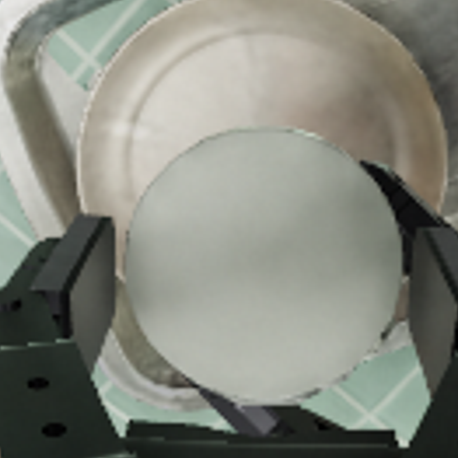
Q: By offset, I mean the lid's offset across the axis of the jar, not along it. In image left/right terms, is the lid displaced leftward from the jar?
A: No
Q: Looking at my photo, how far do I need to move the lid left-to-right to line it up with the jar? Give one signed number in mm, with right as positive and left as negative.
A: -1.3 mm
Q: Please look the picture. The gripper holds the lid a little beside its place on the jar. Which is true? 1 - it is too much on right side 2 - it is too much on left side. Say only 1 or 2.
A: 1
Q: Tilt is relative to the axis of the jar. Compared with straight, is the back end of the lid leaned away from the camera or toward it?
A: Toward the camera
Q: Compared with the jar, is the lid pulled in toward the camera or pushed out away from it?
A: Pulled in
